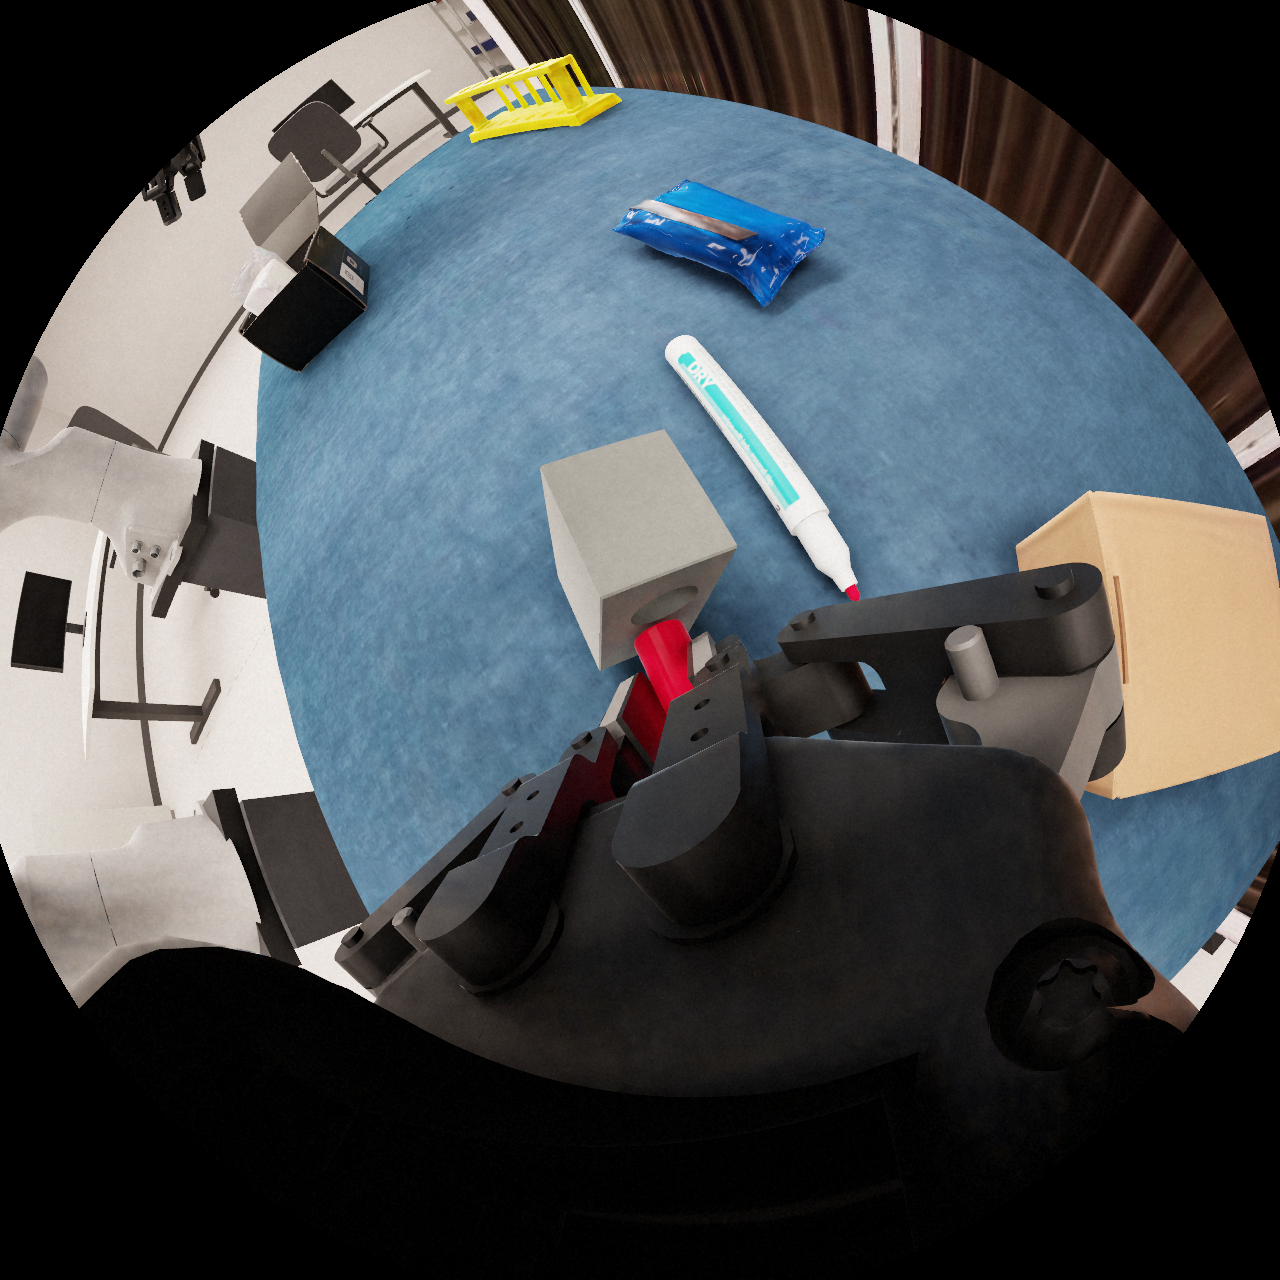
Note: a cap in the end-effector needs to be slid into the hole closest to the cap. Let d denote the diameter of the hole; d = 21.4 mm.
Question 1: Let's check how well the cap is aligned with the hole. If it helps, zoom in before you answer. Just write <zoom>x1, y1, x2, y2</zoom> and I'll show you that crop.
<zoom>590, 580, 740, 730</zoom>
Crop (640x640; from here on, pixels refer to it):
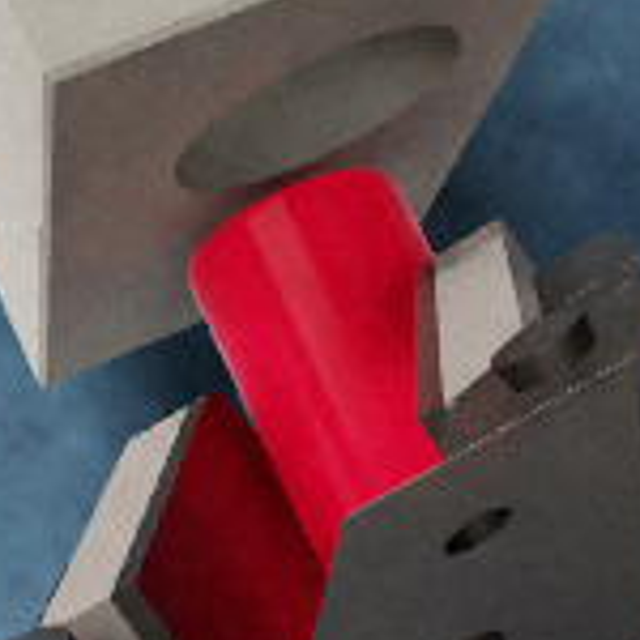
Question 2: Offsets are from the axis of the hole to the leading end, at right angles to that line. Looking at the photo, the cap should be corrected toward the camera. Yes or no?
Yes
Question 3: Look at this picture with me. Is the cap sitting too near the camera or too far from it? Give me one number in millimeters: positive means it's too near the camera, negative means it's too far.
-14.2 mm
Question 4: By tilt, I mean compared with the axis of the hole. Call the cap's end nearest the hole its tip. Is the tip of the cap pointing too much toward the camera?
No
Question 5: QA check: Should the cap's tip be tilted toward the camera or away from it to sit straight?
The tip should be tilted 7.1° toward the camera.
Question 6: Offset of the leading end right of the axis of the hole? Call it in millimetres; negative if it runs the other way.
-5.6
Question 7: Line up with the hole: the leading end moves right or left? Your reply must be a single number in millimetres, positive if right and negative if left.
+5.6
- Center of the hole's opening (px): (320, 110)
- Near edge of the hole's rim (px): (301, 65)
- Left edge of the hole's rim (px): (177, 182)
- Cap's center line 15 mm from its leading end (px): (378, 408)
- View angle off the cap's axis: 69.3°
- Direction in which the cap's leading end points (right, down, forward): [-0.40, -0.84, 0.36]
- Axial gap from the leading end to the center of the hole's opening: 3.1 mm
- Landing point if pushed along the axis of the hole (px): (273, 194)
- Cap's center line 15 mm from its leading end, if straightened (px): (380, 412)
